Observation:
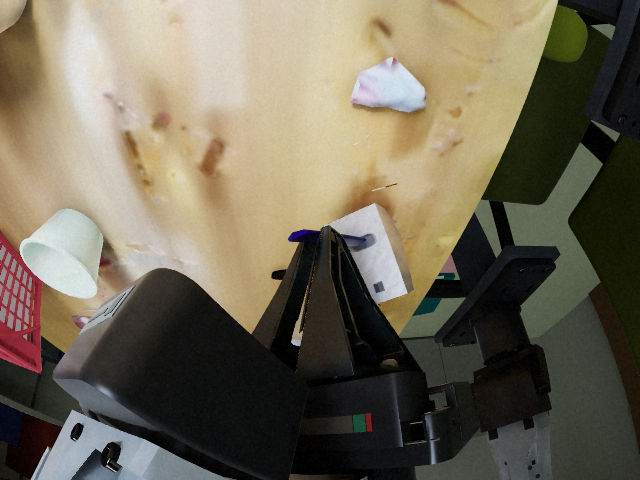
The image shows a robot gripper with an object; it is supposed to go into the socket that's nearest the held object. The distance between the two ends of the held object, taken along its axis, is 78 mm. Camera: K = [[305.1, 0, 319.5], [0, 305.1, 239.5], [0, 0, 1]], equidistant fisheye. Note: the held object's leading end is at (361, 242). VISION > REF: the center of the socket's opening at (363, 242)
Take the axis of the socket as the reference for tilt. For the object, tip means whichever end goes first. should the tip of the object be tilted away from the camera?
yes

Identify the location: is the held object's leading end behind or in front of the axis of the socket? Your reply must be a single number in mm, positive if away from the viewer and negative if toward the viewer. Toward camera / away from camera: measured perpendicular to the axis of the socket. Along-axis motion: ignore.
1

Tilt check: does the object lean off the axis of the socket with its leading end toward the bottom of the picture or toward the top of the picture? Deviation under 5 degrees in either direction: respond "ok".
ok

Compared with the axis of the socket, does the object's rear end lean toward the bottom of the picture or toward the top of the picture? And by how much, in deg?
down, 1 degree

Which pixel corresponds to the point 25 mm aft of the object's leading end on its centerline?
(345, 240)

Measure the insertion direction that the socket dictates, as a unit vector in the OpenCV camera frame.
[0.44, 0.06, 0.90]

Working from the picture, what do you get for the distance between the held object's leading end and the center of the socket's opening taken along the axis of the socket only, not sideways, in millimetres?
3 mm

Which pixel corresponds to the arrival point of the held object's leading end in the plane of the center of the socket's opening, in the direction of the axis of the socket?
(362, 242)

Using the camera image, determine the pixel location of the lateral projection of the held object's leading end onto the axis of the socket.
(362, 242)

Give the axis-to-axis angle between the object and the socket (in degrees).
4 degrees
